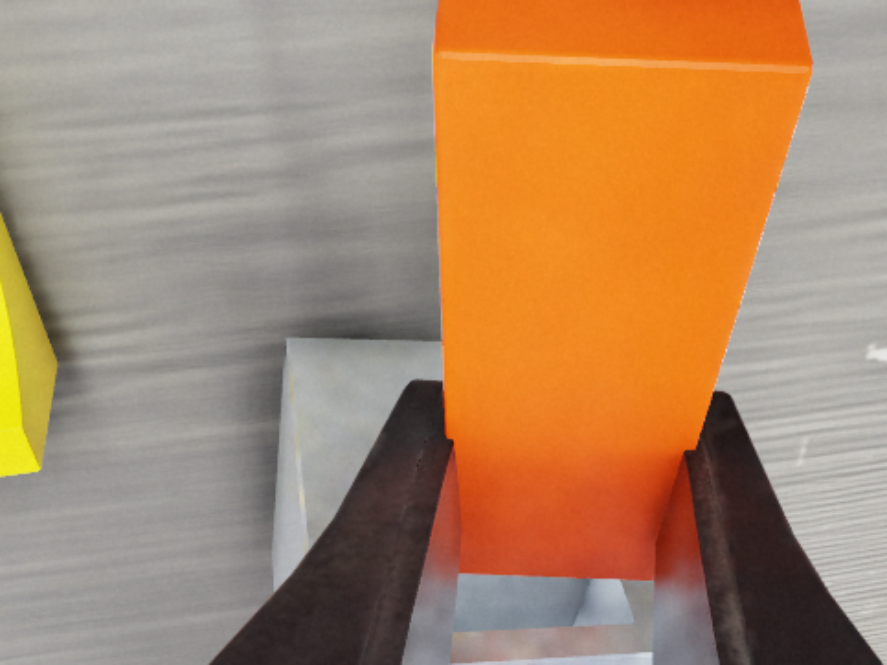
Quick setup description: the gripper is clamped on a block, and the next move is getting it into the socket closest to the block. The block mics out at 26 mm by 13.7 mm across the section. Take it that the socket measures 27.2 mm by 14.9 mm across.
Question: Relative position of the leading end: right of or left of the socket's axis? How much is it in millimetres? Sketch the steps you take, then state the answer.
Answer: Leading end at (552, 531), socket at (526, 583)
Gap along the axis ≈ 9.6 mm
Pushed straight in, it lands at (537, 579)
Its miss has a component of 9.7 px right
Scale that way ≈ 7.4 px/mm
Offset = 9.7 / 7.4 = 1.3 mm
=> 1.3 mm right
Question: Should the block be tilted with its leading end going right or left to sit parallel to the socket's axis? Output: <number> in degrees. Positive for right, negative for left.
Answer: -5
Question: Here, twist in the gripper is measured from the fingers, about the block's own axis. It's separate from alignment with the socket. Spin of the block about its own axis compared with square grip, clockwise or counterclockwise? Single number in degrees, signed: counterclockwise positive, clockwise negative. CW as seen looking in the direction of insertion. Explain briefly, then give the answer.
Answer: Across its leading end, its midline runs from (452, 527) to (652, 535)
Square in the fingers, that would run from (453, 523) to (652, 539)
So it's rolled about 3° counterclockwise
=> 3
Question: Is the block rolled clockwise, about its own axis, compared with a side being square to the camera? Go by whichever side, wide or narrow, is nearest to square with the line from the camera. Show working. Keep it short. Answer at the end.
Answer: Across its leading end, its midline runs from (452, 527) to (652, 535)
Square to the camera, that would run from (453, 518) to (652, 544)
So it's rolled about 6° counterclockwise
=> No
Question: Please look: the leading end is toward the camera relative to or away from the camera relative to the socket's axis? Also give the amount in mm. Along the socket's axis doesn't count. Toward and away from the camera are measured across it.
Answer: 1.4 mm away
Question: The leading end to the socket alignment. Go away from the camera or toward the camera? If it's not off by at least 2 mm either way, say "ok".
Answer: ok
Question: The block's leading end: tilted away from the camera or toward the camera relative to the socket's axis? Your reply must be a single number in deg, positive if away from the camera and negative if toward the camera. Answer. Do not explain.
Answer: 16
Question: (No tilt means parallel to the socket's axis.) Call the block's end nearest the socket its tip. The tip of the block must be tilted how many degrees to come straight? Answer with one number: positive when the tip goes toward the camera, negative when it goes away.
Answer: +16°
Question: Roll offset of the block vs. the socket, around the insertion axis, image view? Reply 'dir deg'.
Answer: cw 12
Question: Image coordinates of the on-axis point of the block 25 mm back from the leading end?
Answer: (567, 420)
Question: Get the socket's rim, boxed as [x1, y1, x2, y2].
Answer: [418, 539, 635, 633]
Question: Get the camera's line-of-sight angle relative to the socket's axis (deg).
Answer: 42
